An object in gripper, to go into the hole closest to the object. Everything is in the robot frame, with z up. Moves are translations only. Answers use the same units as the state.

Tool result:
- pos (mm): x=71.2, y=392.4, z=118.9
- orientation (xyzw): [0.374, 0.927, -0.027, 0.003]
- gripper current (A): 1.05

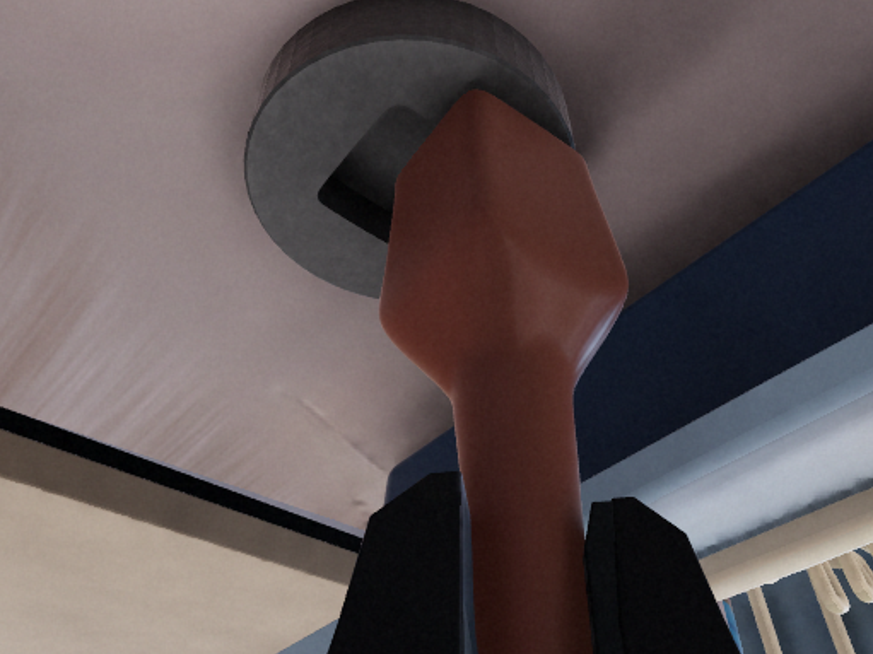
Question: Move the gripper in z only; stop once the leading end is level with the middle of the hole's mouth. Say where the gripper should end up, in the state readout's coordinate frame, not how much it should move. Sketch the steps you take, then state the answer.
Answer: Now at x=71.2, y=392.4, z=118.9
Move by x=0.0, y=0.0, z=-3.0
x: 71.2 + 0.0 = 71.2
y: 392.4 + 0.0 = 392.4
z: 118.9 - 3.0 = 115.9
So: x=71.2, y=392.4, z=115.9

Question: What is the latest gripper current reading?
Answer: 1.05 A
